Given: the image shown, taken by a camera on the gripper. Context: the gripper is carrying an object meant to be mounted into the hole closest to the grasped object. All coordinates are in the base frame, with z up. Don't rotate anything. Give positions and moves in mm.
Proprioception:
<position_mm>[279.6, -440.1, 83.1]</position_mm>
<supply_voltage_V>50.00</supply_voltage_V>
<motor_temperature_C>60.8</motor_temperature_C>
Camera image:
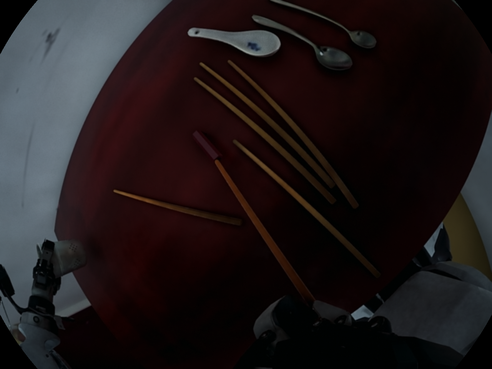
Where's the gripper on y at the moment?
-440.1 mm
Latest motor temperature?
60.8 C
